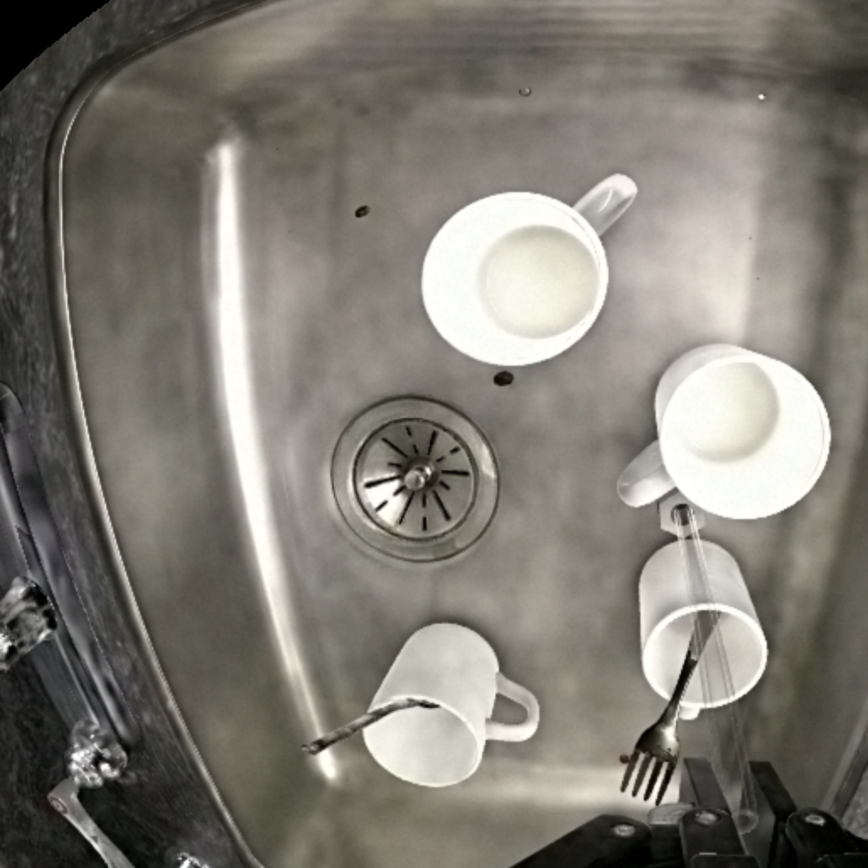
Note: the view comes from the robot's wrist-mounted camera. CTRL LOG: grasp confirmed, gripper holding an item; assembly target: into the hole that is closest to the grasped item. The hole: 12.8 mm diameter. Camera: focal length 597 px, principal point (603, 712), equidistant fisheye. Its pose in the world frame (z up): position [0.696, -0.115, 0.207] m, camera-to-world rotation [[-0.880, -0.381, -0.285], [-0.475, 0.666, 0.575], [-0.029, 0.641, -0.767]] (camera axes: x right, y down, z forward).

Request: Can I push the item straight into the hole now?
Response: Not yet. Shift the item 1.8 mm further from the camera. Then push it straight in.
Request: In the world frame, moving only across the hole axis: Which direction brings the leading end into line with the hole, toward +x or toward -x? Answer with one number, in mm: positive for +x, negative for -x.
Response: -0.9
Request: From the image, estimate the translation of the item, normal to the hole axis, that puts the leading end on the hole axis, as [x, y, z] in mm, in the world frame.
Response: [-0.9, 1.7, 0.0]
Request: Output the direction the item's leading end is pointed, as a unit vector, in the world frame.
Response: [0.00, -0.01, -1.00]
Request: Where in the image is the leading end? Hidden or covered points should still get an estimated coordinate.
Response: (683, 512)
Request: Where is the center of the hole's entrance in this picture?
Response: (682, 514)
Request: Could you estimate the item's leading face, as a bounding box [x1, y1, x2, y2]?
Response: [673, 504, 692, 521]
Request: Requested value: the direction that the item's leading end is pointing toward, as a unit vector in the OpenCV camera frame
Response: [0.04, -0.65, 0.76]
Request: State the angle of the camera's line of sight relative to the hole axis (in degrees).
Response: 22
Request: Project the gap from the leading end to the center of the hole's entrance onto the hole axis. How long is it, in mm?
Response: Hard to tell at this size: about 0 to 19 mm. A closer look would settle it.
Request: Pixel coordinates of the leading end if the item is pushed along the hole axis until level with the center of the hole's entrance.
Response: (682, 511)
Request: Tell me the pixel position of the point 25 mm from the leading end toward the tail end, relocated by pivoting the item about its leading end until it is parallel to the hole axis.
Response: (687, 530)
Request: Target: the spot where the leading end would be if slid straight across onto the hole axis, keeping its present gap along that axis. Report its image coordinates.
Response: (682, 516)
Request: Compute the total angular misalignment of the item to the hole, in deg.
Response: 1
